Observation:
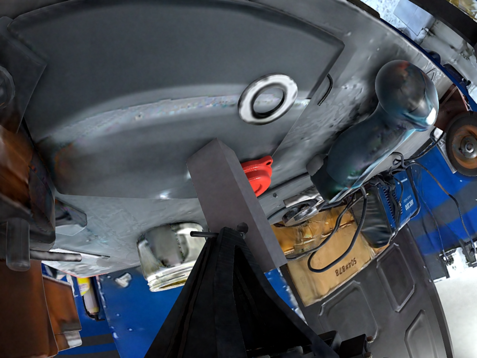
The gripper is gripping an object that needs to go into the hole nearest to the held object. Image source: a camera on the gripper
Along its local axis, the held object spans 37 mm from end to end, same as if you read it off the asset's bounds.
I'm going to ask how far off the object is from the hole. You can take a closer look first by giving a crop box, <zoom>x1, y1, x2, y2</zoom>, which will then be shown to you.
<zoom>170, 180, 270, 280</zoom>
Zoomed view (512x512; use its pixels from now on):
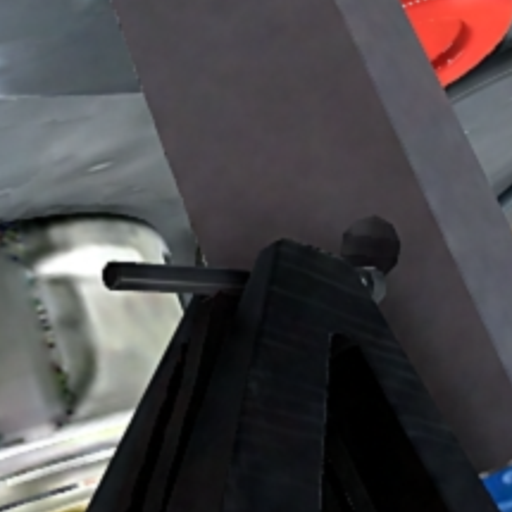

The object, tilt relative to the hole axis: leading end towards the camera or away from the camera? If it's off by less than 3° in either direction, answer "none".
Towards

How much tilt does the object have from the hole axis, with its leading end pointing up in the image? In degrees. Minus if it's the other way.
+1

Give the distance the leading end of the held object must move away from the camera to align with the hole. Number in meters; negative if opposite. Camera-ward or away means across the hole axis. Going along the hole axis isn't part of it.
+0.0018

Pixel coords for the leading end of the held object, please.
(373, 286)

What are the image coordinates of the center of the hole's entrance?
(369, 248)

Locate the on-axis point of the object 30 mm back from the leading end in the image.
(169, 278)

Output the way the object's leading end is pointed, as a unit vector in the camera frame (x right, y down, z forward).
[0.62, 0.22, 0.75]

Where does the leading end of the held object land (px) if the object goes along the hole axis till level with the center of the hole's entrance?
(382, 286)
